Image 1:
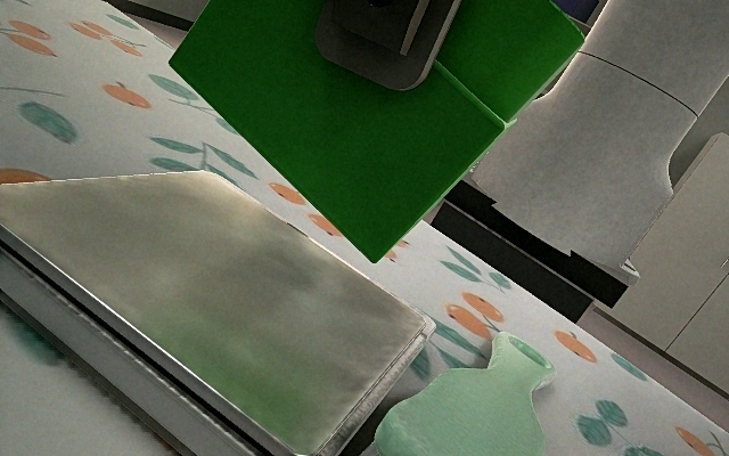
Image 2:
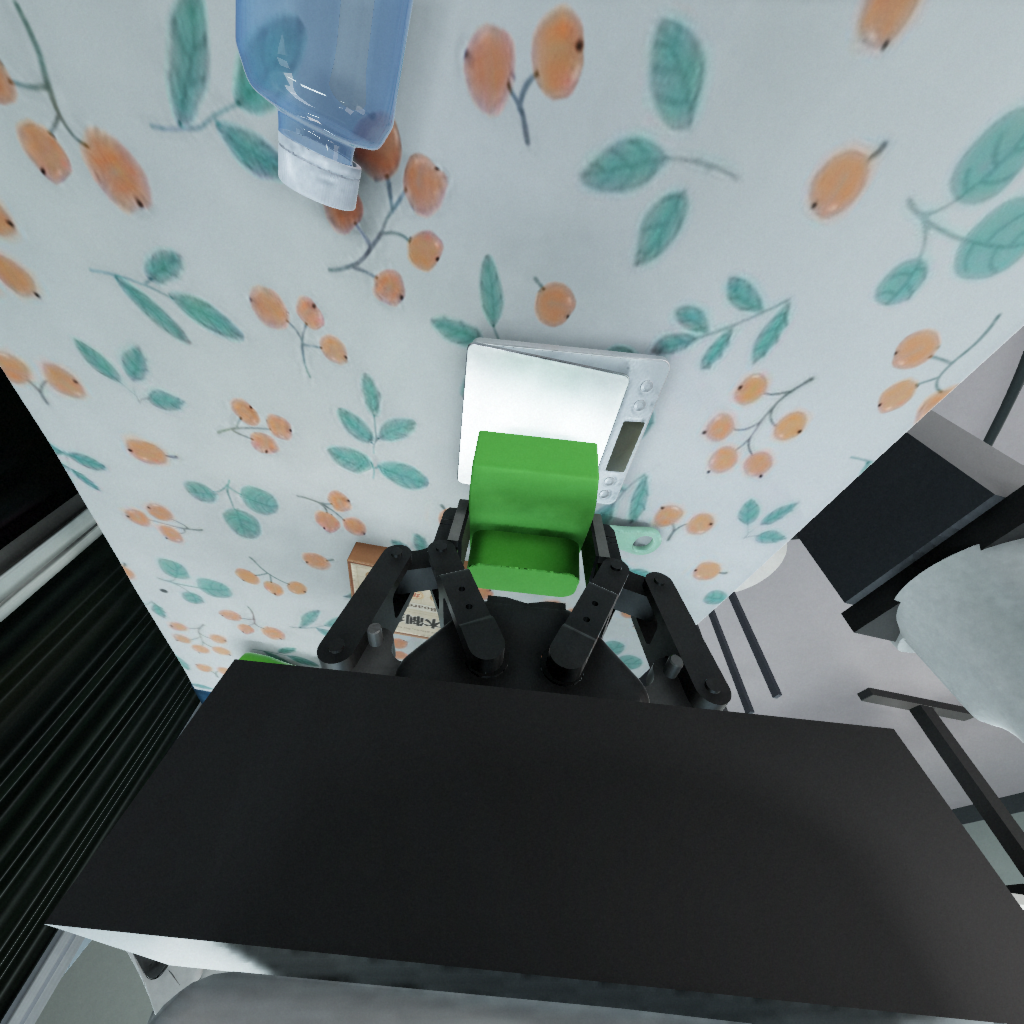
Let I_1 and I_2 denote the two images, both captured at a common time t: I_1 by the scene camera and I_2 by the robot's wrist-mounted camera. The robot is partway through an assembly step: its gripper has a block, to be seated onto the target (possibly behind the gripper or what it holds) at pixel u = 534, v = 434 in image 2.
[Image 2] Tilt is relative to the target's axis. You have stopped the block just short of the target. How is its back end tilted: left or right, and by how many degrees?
Left, 2°
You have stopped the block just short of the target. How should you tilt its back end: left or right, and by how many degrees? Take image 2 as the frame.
Right, 2°
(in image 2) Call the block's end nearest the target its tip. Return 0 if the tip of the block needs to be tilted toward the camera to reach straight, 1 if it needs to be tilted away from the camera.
1
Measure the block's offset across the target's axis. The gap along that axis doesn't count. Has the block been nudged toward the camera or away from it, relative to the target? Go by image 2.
Away from it
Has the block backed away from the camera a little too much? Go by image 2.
Yes
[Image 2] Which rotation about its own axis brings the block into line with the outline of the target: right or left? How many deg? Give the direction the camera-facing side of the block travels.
4 deg right
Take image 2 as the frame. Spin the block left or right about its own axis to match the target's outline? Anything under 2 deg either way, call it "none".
Right
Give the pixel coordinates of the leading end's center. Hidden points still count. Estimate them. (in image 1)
[318, 151]
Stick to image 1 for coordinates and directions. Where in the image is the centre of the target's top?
[240, 267]
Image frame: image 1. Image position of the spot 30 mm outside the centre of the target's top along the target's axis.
[286, 176]
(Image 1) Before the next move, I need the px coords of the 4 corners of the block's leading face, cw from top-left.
[164, 62], [282, 76], [427, 214], [373, 265]
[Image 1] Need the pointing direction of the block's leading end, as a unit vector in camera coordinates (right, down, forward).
[-0.64, 0.69, 0.33]
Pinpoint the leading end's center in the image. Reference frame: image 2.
[531, 476]
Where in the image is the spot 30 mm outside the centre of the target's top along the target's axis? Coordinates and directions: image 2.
[533, 459]
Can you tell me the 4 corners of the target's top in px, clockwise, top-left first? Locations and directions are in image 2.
[466, 341], [634, 372], [585, 504], [455, 484]
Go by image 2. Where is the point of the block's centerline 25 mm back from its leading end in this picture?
[529, 510]
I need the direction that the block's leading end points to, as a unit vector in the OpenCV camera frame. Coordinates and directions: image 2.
[0.09, -0.79, 0.60]
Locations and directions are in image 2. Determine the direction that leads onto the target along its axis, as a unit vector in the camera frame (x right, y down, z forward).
[0.06, -0.65, 0.76]
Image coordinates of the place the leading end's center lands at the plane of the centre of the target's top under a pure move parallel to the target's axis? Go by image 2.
[533, 441]
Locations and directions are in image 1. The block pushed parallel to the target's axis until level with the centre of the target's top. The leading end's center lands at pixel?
[253, 276]
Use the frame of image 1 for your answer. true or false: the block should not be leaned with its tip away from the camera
true
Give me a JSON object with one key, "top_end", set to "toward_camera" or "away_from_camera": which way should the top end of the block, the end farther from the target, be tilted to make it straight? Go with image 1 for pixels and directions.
{"top_end": "away_from_camera"}
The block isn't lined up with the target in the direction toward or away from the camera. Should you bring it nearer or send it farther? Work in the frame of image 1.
Farther
